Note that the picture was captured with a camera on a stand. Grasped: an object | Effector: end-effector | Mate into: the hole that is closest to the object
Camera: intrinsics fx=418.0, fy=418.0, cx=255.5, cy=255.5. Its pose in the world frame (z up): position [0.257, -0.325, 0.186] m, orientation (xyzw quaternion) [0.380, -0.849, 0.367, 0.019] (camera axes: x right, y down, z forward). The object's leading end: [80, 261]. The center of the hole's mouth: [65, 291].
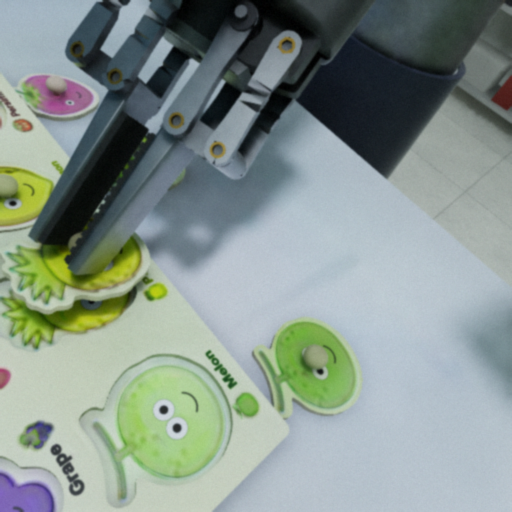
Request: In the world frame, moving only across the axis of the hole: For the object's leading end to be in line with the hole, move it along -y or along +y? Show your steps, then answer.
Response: Move right ≈ -6.3 mm, along [-0.54, -0.84, 0.00]
Move farther from the camera ≈ -6.5 mm, along [0.84, -0.54, 0.00]
y: -6.3 × -0.84 + -6.5 × -0.54 = 8.8 mm
=> +y
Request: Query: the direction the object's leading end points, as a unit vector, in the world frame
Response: [-0.01, 0.10, -1.00]
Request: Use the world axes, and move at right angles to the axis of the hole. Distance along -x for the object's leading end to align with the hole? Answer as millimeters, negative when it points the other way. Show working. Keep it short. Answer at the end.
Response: Move right ≈ -6.3 mm, along [-0.54, -0.84, 0.00]
Move farther from the camera ≈ -6.5 mm, along [0.84, -0.54, 0.00]
x: -6.3 × -0.54 + -6.5 × 0.84 = -2.1 mm
=> 2.1
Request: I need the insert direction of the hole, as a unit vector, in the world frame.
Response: [0.00, 0.00, -1.00]
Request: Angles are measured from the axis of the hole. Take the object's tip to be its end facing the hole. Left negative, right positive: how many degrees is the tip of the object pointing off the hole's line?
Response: -4°
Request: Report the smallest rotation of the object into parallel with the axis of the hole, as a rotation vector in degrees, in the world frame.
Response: [-6, -1, 0]
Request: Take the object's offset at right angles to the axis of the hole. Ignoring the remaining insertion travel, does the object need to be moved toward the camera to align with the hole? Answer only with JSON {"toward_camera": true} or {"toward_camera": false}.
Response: {"toward_camera": true}
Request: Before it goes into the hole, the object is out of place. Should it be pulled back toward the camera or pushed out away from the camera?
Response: Pulled back
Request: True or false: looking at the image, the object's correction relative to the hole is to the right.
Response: False
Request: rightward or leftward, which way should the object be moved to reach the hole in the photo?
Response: leftward
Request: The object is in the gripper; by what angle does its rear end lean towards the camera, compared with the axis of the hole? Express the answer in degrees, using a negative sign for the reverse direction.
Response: -4
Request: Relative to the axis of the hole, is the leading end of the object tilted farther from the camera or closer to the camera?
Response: Closer
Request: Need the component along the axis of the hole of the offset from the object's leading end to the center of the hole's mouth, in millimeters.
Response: 14.3 mm
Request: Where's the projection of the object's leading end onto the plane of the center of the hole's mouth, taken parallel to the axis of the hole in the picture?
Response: [80, 279]
